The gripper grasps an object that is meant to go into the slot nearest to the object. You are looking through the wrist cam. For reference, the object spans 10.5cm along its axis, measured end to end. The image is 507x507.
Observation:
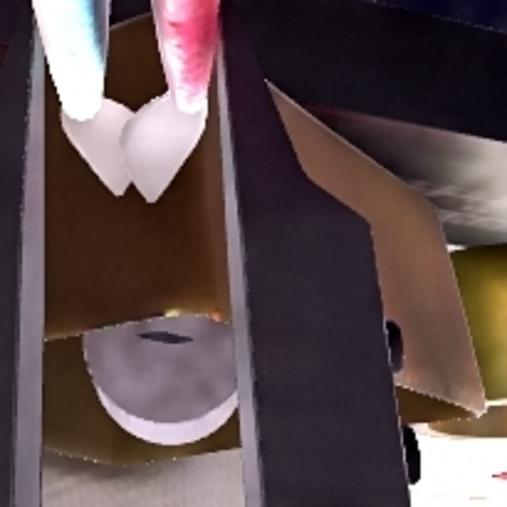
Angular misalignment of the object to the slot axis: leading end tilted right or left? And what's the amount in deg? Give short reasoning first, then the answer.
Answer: Leading end at (135, 198)
50 mm back along its center line: (123, 44)
If it were straight, that would be at (113, 50)
The difference has a component of 10.4 px right
At about 7.96 px/mm, that's 10.4 / 7.96 = 1.3 mm
Its tail end leans asin(1.3 / 50) = 1° that way, so its leading end points left
So: Left, 1°
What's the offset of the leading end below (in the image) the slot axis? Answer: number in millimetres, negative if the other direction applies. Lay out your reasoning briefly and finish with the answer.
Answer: Leading end at (135, 198), slot at (165, 337)
Gap along the axis ≈ 92.1 mm
Pushed straight in, it lands at (156, 340)
Its miss has a component of 2.0 px down in the image
Scale that way ≈ 4.15 px/mm
Offset = 2.0 / 4.15 = 0.5 mm
So: 0.5
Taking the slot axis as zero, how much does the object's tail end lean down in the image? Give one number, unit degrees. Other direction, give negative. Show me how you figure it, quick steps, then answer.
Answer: Leading end at (135, 198)
50 mm back along its center line: (123, 44)
If it were straight, that would be at (113, 50)
The difference has a component of 5.7 px up in the image
At about 6.89 px/mm, that's 5.7 / 6.89 = 0.8 mm
Its tail end leans asin(0.8 / 50) = 1° that way, so its leading end points down in the image
So: -1
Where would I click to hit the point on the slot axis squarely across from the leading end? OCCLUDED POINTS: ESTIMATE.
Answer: (149, 195)
